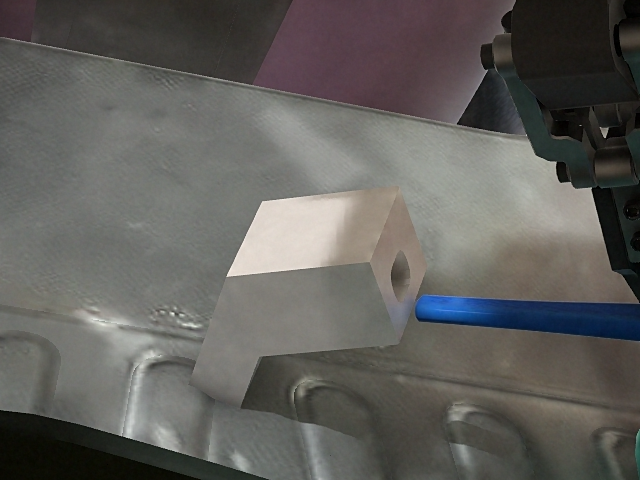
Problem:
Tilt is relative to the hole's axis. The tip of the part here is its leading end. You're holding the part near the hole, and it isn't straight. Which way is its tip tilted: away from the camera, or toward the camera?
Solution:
toward

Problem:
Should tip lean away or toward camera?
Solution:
away

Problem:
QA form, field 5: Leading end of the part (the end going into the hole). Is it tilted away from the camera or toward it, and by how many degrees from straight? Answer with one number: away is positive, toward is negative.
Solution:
-7°

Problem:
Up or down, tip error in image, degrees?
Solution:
Up 9°

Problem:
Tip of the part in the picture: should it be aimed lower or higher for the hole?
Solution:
lower

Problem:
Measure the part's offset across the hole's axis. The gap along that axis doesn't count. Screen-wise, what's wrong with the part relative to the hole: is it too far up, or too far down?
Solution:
It's too far down on the screen.

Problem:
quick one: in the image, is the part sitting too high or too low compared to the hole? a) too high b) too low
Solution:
b

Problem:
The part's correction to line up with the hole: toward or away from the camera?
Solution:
Toward
